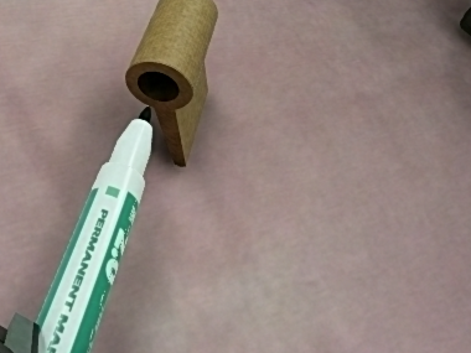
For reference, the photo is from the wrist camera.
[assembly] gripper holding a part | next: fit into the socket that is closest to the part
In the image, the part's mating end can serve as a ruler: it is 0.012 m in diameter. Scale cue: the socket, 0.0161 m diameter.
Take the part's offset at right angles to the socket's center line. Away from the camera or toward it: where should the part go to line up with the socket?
Toward it
